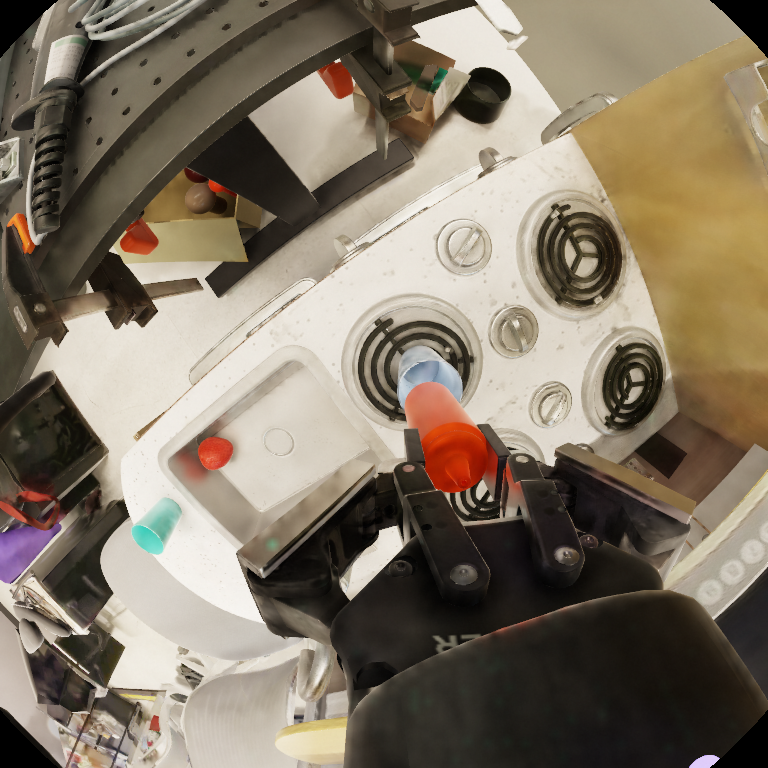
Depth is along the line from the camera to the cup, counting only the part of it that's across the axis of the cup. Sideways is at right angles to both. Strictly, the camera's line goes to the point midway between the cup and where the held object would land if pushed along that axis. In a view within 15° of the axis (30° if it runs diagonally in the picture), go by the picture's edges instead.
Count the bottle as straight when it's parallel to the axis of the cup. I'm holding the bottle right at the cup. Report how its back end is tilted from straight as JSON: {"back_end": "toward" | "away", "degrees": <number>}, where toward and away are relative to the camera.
{"back_end": "toward", "degrees": 5}
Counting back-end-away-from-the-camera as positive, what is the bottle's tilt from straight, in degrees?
-5 degrees
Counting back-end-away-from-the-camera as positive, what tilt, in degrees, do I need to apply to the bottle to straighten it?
5 degrees
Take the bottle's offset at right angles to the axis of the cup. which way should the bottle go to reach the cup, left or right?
right
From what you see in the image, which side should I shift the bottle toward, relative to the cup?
The right
